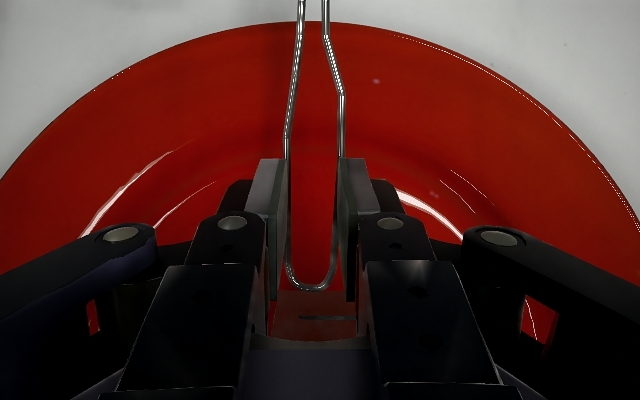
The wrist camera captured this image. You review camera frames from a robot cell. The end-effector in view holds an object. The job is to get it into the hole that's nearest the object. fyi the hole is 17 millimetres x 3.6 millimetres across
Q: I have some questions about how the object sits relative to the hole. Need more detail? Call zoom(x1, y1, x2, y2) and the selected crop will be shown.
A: zoom(170, 80, 460, 370)
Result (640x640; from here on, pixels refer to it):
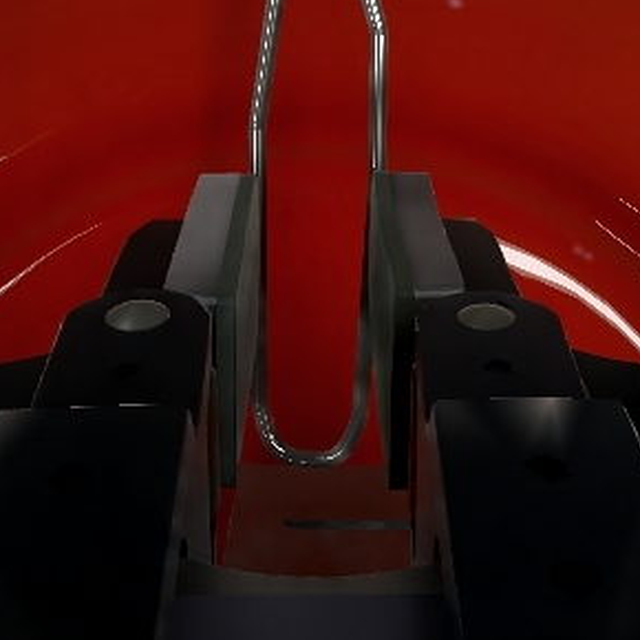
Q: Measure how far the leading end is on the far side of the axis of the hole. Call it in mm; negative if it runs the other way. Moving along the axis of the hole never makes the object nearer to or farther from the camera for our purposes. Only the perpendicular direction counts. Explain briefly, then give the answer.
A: Leading end at [306, 466], hole at [350, 525]
Gap along the axis ≈ 5.2 mm
Pushed straight in, it lands at [305, 505]
Its miss has a component of 18.6 px to the far side
Scale that way ≈ 2.46 px/mm
Offset = 18.6 / 2.46 = 7.6 mm
=> 7.6
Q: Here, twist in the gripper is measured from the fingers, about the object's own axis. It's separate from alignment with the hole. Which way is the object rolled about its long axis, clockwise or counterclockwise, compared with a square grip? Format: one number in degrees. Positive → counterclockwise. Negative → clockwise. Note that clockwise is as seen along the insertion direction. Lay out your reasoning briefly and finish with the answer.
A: Across its leading end, its midline runs from [271, 461] to [341, 471]
Square in the fingers, that would run from [269, 465] to [342, 467]
So it's rolled about 15° clockwise
=> -15
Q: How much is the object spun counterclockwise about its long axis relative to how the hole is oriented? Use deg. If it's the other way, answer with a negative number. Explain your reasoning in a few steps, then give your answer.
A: Across its leading end, its midline runs from [271, 461] to [341, 471]
Matched to the hole, that would run from [269, 466] to [342, 467]
So it's rolled about 16° clockwise
=> -16
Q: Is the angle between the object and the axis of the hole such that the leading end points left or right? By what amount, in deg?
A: 0°
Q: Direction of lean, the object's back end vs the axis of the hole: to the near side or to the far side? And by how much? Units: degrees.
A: 10° to the near side
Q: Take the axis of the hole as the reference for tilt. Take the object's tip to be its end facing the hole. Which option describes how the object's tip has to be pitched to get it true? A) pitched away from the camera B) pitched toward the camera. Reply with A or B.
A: B
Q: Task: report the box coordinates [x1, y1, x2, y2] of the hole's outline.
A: [283, 519, 418, 530]
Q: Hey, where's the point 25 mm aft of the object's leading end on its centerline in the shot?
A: [311, 284]
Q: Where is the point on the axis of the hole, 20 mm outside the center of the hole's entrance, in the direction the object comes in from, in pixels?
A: [355, 367]
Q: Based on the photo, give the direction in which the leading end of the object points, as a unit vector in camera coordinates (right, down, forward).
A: [-0.03, 0.96, 0.26]
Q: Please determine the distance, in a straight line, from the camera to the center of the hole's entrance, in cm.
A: 14.2 cm
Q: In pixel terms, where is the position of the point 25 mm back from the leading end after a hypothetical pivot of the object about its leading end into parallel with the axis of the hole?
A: [310, 277]
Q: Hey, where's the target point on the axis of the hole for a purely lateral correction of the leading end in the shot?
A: [352, 484]
